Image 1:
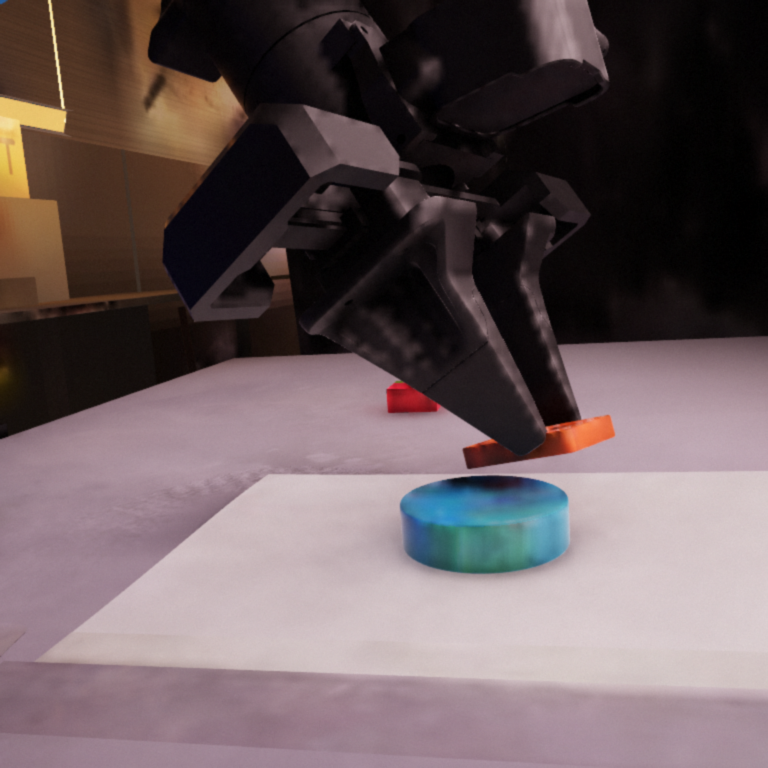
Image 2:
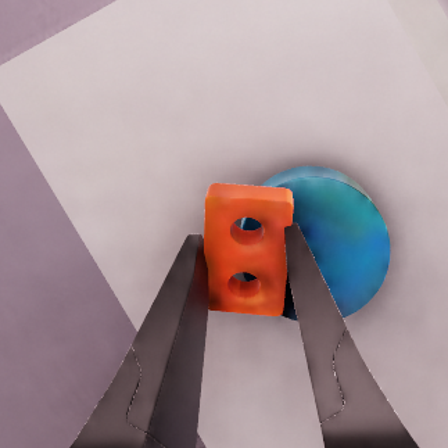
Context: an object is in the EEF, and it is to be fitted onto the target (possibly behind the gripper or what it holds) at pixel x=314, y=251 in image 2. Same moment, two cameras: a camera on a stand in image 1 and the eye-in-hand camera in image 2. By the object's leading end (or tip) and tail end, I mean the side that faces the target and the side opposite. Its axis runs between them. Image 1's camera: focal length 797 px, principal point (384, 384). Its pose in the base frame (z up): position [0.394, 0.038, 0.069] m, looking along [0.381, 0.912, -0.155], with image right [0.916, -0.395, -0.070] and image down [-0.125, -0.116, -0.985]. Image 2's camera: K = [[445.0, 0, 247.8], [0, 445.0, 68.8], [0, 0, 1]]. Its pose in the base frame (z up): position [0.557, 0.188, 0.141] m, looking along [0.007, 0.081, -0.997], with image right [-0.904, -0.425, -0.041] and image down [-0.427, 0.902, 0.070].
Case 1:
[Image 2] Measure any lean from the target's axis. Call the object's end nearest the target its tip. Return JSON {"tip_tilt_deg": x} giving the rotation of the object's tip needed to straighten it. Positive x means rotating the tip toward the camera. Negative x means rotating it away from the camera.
{"tip_tilt_deg": -15}

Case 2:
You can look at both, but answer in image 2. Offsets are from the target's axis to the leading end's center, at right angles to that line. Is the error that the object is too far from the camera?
No

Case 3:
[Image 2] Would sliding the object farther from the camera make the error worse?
No

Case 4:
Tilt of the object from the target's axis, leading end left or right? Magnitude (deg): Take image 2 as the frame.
3° right

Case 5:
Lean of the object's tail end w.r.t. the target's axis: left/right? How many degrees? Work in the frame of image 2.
3° left

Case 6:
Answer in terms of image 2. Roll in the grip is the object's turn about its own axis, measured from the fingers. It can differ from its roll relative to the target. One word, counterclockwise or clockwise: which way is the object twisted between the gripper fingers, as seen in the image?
clockwise

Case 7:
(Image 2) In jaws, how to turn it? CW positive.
-13°
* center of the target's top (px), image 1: (482, 497)
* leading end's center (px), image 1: (539, 453)
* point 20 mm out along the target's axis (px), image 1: (479, 434)
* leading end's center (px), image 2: (247, 243)
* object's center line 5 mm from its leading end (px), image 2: (246, 254)
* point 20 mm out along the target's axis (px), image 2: (321, 284)
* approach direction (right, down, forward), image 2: [0.04, -0.07, 1.00]
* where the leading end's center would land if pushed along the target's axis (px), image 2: (248, 230)
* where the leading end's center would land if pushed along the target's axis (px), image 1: (540, 482)

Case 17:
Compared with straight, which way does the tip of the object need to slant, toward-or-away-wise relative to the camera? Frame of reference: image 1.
Away from the camera

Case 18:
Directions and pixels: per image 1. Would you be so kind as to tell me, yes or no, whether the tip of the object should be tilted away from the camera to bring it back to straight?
Yes

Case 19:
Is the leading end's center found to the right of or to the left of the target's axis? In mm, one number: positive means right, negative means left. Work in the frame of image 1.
18.3

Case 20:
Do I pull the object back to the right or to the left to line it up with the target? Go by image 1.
left
